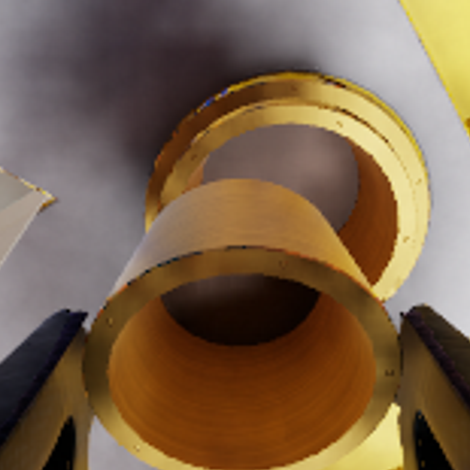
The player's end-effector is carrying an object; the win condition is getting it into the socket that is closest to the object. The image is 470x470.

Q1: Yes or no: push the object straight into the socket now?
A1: No. Swing the object's back end 4 degrees towards the camera, pivoting on its leading end. Move the object 9 mm right. Then push it straight in.
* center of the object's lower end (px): (239, 268)
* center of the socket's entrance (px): (288, 232)
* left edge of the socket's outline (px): (175, 240)
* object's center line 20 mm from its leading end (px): (241, 339)
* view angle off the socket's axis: 26 degrees
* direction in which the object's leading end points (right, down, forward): [0.02, -0.35, 0.94]
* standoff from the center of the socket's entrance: 15 mm
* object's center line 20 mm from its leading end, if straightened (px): (239, 333)
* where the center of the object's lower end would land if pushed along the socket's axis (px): (239, 231)
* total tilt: 4 degrees
